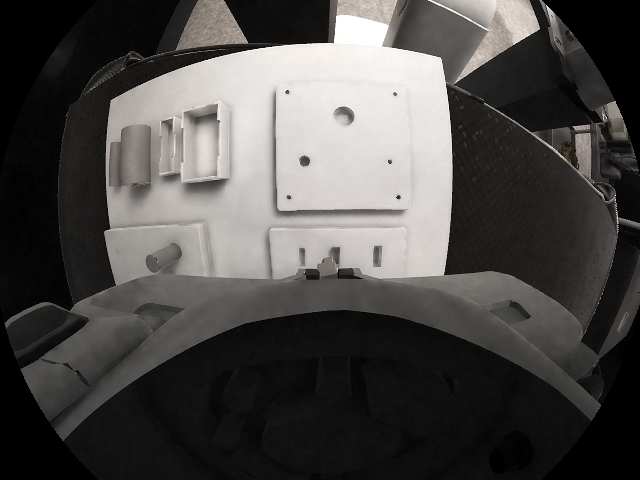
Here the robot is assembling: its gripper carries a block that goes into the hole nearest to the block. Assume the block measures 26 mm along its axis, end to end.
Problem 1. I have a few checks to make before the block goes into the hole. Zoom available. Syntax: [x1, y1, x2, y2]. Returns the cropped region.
[280, 210, 380, 310]
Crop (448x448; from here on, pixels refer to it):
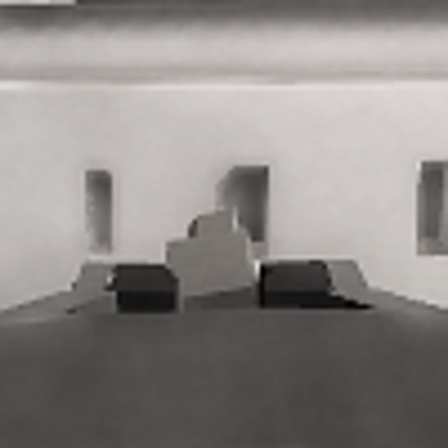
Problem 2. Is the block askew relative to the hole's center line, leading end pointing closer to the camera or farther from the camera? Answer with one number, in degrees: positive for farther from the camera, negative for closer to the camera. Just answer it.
-12
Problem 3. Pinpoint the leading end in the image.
(219, 255)
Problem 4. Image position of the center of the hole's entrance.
(241, 214)
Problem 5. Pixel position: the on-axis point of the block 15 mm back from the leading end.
(220, 308)
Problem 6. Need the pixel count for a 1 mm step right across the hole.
5.3
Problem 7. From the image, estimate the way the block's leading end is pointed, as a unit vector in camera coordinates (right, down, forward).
[0.02, -0.44, 0.90]
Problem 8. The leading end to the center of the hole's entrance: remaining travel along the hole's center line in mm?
Unclear from this far: roughly 17 to 37 mm. A closer look would settle it.
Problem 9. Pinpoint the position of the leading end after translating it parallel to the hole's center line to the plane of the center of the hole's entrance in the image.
(215, 209)
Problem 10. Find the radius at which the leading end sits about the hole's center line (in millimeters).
5.0 mm
